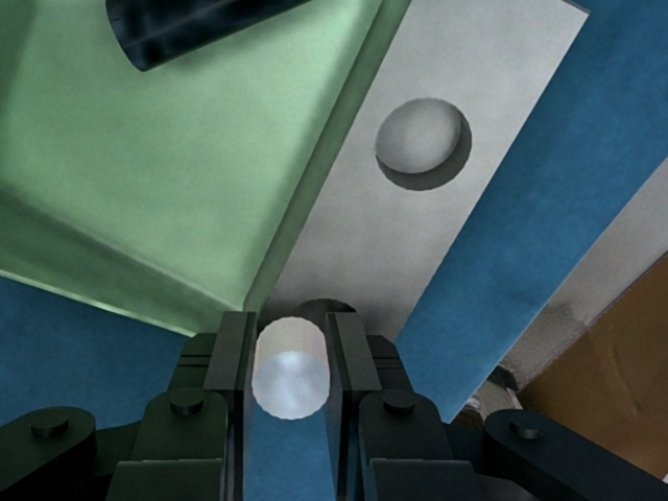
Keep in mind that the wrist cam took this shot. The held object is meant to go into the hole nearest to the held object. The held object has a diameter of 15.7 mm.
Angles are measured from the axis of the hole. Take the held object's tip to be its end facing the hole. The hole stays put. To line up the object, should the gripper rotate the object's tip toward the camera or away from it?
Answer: Rotate the tip 10° toward the camera.
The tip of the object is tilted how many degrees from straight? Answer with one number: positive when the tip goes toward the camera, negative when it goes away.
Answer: -10°
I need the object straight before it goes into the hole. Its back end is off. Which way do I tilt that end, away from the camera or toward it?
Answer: Away from the camera.
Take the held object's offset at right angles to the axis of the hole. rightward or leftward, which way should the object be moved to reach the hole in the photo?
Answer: rightward
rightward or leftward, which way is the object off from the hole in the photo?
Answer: leftward
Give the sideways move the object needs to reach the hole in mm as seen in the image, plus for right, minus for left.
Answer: +7.0 mm
